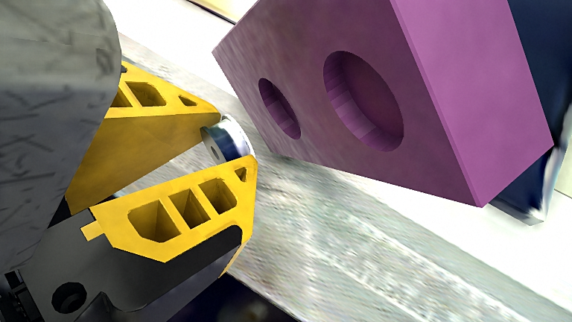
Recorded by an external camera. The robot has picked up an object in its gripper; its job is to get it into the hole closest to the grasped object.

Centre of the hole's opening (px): (279, 109)
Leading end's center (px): (239, 139)
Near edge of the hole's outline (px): (288, 103)
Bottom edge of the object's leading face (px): (253, 164)
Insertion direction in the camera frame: [0.80, -0.55, 0.24]
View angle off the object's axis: 75°
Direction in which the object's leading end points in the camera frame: [0.80, -0.50, 0.34]
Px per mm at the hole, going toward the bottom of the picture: 2.6
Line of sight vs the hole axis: 72°

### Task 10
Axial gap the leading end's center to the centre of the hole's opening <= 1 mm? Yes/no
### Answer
No
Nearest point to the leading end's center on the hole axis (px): (238, 135)
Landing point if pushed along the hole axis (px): (278, 114)
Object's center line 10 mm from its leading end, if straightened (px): (217, 153)

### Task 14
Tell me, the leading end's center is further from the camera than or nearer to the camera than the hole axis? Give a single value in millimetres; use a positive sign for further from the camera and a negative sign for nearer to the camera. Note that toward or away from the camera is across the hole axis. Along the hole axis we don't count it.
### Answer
3.2

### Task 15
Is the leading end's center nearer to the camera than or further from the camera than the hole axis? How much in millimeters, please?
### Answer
Further, 3.2 mm

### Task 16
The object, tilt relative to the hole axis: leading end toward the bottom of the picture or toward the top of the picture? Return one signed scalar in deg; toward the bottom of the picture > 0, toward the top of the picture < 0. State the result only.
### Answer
3

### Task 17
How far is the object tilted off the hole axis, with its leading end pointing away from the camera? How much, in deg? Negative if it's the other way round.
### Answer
5

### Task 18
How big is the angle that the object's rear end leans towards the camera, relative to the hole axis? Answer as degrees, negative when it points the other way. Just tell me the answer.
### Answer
5
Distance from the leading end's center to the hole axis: 3.5 mm
